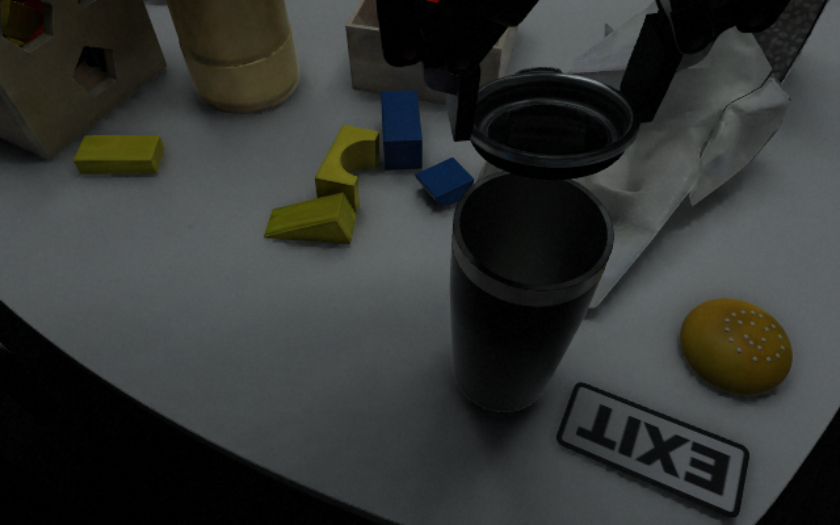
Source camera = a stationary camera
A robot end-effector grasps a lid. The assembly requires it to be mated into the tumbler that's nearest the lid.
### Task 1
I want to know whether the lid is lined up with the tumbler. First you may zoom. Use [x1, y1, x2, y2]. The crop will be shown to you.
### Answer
[340, 0, 700, 360]
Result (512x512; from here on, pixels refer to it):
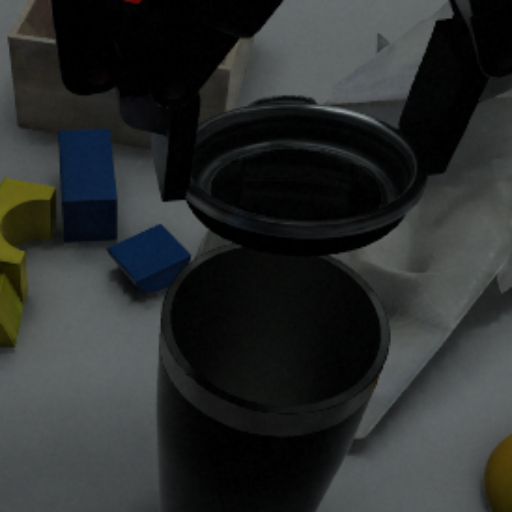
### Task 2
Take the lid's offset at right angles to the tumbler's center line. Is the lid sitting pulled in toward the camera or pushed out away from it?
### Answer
Pushed out away from the camera, 17.9 mm.
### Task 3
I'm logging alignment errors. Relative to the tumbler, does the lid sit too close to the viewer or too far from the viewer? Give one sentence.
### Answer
It sits too far from the viewer.
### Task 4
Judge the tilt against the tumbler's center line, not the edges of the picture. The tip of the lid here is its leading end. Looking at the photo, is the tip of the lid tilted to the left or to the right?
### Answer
To the right.
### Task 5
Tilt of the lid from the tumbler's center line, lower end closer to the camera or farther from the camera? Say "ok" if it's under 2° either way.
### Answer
closer
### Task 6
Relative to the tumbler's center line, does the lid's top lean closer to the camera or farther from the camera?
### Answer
farther
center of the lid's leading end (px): (294, 195)
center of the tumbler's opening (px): (274, 320)
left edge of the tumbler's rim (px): (172, 299)
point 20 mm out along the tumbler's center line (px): (284, 276)
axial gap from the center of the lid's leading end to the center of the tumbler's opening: 35.3 mm
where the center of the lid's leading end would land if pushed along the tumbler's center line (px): (276, 278)
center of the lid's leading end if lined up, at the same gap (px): (293, 238)
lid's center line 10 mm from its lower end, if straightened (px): (300, 168)
